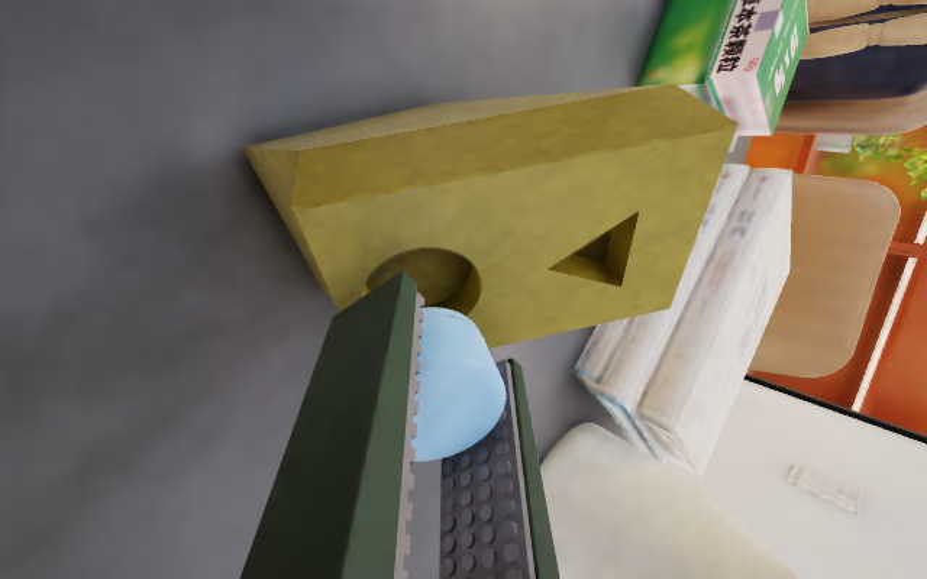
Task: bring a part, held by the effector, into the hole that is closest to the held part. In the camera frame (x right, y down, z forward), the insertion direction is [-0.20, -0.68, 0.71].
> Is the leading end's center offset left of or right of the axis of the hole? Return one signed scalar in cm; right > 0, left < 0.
-0.29
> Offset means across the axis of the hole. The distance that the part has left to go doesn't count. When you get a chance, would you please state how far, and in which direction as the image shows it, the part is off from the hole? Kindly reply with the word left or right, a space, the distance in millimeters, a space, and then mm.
left 2.9 mm
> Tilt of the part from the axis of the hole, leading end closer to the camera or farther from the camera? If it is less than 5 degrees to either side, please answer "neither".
Farther
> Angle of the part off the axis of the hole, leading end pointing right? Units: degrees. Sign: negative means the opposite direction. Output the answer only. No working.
-5
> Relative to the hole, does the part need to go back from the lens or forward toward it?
Forward toward the lens, 5.4 mm.
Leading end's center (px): (423, 358)
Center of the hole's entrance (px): (423, 295)
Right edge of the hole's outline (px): (481, 284)
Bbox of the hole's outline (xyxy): [362, 247, 481, 334]
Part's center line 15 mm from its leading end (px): (436, 403)
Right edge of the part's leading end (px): (482, 343)
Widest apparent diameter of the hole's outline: 120 px
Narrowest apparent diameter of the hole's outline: 86 px
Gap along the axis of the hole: 1.69 cm
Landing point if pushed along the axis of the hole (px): (415, 310)
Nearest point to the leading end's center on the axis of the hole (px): (432, 343)
